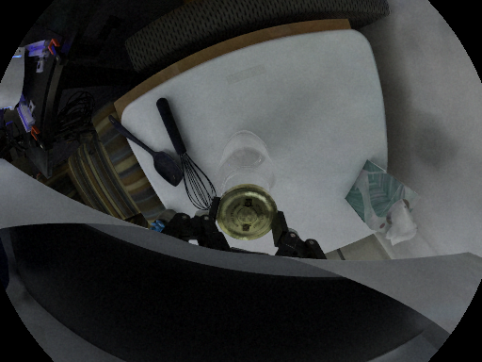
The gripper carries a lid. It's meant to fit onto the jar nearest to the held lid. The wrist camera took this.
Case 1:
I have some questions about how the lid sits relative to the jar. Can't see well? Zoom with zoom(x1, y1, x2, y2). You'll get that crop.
zoom(200, 150, 320, 270)
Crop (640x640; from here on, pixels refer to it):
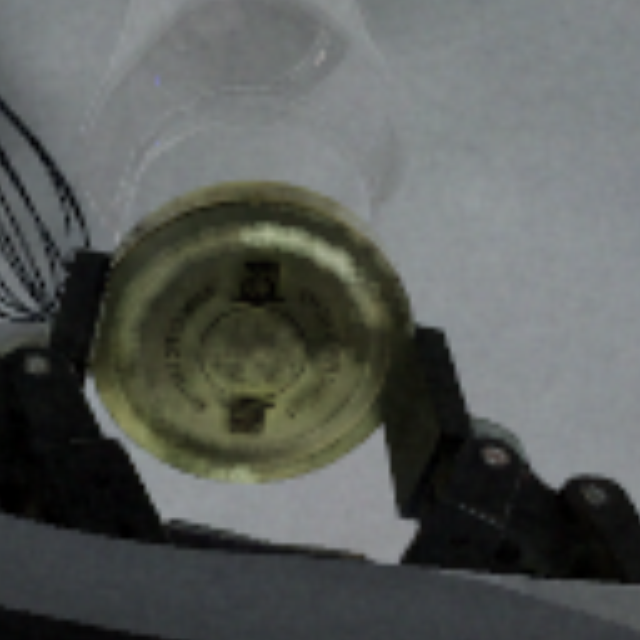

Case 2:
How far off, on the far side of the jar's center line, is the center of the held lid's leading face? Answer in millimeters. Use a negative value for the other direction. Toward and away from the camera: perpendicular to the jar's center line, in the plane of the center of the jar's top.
8.5

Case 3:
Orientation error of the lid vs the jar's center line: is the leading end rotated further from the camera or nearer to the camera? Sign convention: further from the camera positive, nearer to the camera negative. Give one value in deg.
7
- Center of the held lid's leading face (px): [250, 328]
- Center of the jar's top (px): [248, 238]
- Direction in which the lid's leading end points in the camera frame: [-0.01, -0.33, 0.94]
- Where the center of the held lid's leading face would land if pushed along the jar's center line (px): [248, 271]
